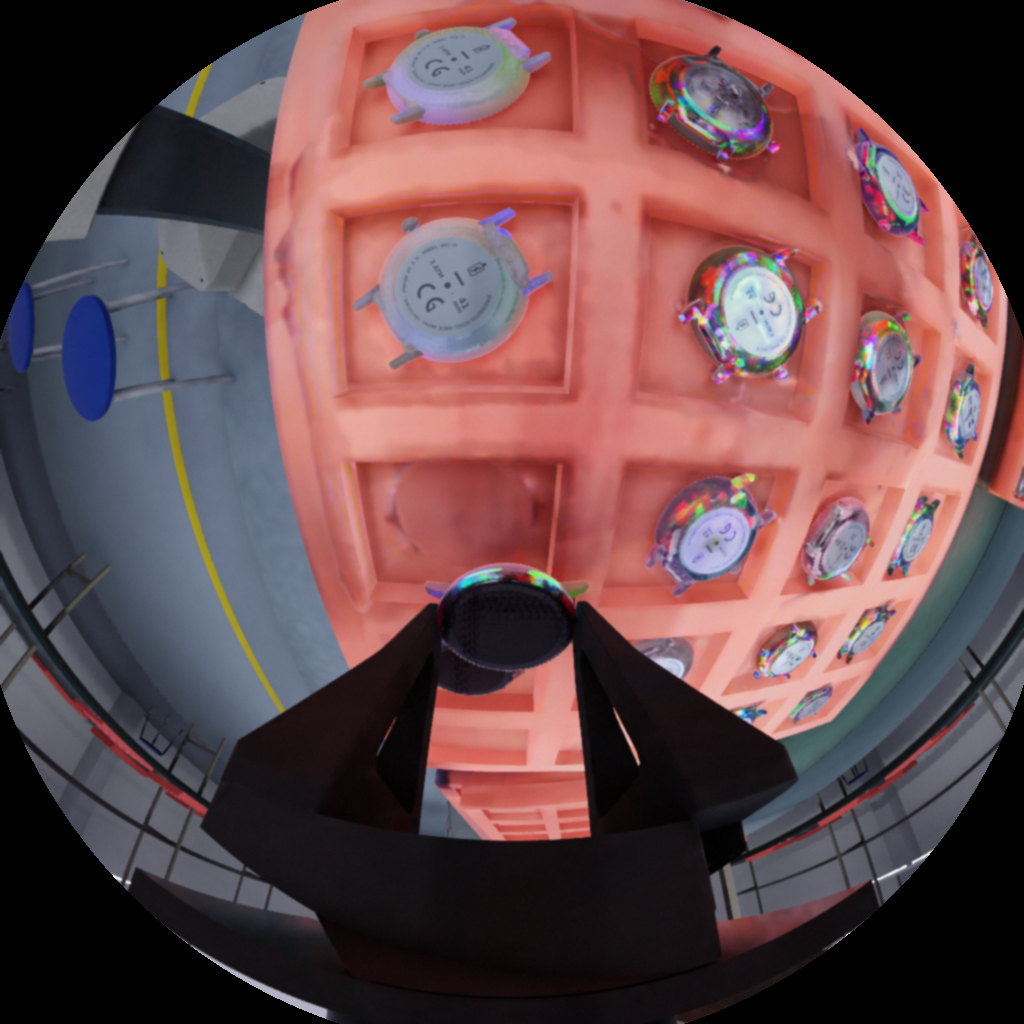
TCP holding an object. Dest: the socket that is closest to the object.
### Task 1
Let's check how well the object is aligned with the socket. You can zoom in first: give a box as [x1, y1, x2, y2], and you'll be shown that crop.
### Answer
[230, 370, 740, 880]
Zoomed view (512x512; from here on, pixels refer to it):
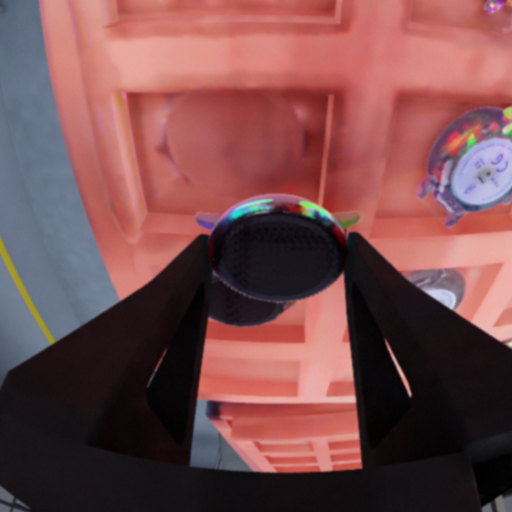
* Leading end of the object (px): [278, 238]
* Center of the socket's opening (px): [220, 173]
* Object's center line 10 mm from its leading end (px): [277, 260]
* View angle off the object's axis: 42°
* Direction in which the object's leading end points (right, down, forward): [0.02, -0.46, 0.89]
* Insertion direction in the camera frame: [0.02, -0.48, 0.88]
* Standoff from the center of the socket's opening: 10.9 mm
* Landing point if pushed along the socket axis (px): [279, 216]
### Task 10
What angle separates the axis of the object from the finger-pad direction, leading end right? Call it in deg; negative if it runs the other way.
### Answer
1
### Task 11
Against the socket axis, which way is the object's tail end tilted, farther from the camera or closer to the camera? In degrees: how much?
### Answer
1° closer
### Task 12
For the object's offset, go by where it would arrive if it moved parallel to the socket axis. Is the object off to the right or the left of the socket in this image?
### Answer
The right
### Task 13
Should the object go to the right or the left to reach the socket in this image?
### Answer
The left
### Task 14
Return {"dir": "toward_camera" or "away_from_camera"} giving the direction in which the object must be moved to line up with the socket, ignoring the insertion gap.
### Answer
{"dir": "toward_camera"}
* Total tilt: 1°
